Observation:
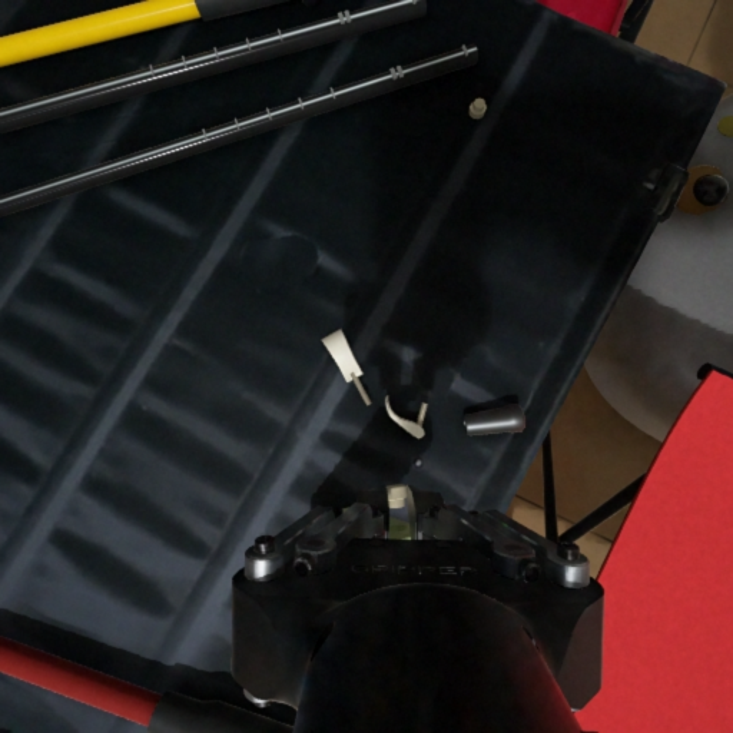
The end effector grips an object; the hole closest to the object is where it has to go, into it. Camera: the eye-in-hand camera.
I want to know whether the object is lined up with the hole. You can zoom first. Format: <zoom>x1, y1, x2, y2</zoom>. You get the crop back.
<zoom>350, 450, 500, 600</zoom>
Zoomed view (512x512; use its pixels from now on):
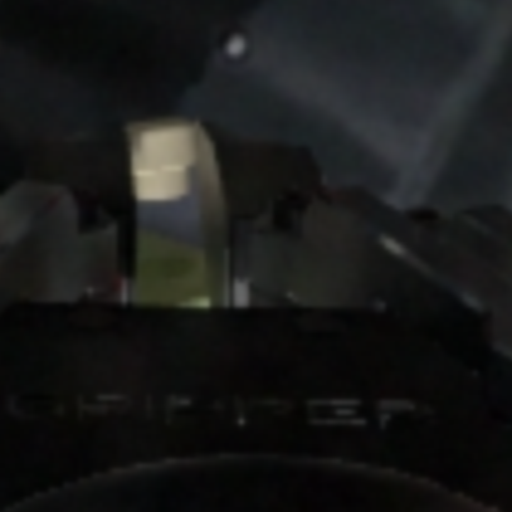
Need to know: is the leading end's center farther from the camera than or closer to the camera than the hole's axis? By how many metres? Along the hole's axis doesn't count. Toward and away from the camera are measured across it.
Can't tell exactly from this view: somewhere between 0.015 m closer and 0.002 m closer. I'd look again from closer, or from another side.
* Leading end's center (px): (163,194)
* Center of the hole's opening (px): (154,269)
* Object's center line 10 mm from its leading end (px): (154,124)
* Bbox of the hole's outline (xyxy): [110, 258, 199, 282]
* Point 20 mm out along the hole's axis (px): (137,134)
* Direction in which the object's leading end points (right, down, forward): [0.11, 0.98, -0.15]
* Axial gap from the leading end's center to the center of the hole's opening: 0.012 m
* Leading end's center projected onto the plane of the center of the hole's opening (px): (174,281)
